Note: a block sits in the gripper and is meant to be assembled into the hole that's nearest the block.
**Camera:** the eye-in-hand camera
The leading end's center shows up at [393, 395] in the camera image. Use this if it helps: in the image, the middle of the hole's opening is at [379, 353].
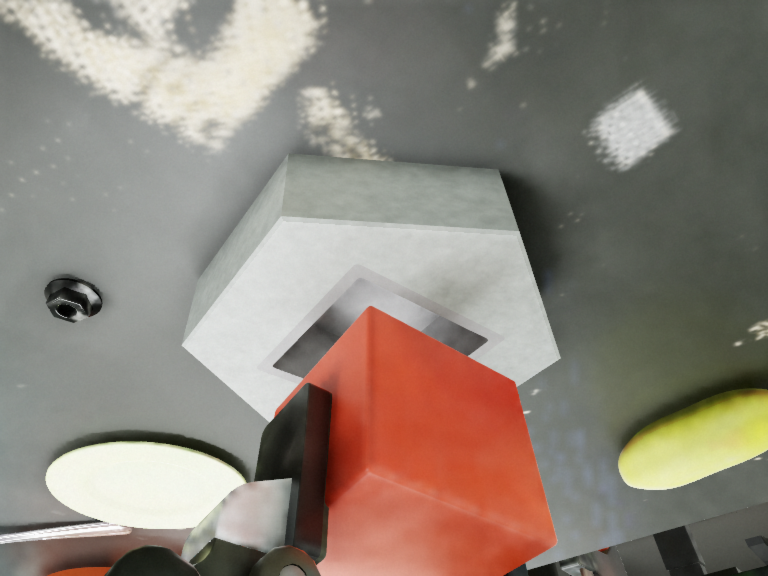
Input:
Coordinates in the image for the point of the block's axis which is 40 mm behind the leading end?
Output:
[398, 540]
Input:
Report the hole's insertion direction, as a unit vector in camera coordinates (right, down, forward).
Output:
[-0.05, -0.72, 0.69]
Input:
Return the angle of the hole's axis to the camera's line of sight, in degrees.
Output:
53 deg
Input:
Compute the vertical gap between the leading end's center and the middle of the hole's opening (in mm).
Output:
22.9 mm
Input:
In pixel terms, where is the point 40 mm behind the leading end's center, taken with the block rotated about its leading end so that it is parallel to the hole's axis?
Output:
[404, 551]
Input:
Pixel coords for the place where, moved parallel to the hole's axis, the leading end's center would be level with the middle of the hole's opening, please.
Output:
[388, 329]
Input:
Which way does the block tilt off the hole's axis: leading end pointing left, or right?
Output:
right
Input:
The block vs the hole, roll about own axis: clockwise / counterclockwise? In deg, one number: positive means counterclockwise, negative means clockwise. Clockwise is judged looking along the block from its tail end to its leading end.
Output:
1
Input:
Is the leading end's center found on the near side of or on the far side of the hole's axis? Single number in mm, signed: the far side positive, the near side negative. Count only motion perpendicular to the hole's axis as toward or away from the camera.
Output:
-11.5
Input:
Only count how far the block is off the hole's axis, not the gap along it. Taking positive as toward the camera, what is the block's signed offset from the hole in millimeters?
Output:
+11.5 mm
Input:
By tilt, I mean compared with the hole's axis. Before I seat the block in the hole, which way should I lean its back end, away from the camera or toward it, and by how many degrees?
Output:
Away from the camera, by 8 degrees.
